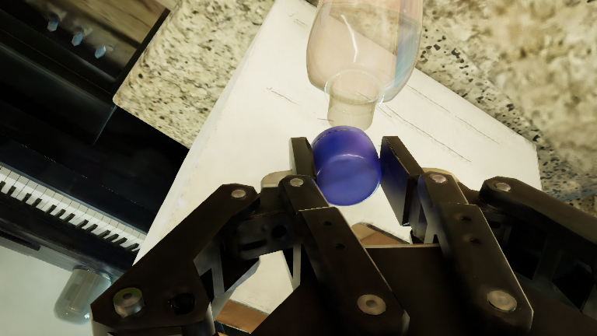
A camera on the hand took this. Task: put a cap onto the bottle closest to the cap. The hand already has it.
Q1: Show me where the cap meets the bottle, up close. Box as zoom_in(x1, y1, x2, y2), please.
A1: zoom_in(230, 40, 410, 220)
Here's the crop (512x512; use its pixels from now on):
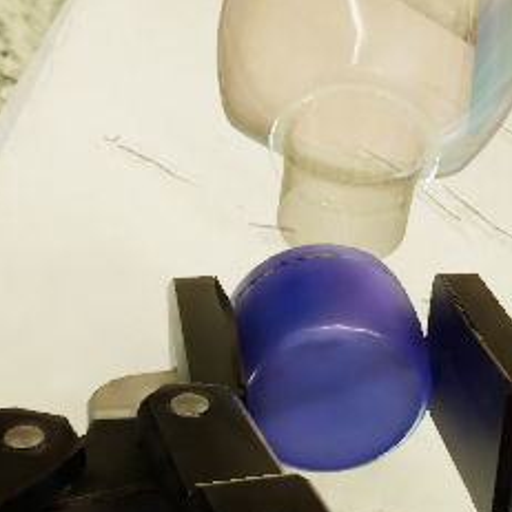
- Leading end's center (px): (314, 320)
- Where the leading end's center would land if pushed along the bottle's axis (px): (335, 199)
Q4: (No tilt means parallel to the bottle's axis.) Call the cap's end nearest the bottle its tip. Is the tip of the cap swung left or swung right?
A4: It's swung left.
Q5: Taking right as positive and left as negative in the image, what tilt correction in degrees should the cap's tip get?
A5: 14°
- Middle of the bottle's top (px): (340, 224)
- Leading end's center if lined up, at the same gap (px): (320, 344)
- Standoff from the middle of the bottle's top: 27.4 mm
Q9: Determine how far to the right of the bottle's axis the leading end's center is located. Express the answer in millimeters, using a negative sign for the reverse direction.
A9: -1.6
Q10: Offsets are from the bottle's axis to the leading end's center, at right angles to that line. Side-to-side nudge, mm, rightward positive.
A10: 1.6 mm
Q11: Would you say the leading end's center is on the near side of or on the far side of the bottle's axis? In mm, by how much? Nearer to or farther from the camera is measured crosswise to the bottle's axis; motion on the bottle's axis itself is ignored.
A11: Near side, 6.0 mm
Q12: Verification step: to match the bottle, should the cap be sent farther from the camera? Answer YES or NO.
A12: YES
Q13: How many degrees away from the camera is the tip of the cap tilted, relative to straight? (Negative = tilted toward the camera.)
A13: 18°
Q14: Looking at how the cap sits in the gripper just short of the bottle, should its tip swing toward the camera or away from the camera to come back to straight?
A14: Its tip should swing 18° toward the camera.
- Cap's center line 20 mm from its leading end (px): (333, 398)
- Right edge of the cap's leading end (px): (405, 323)
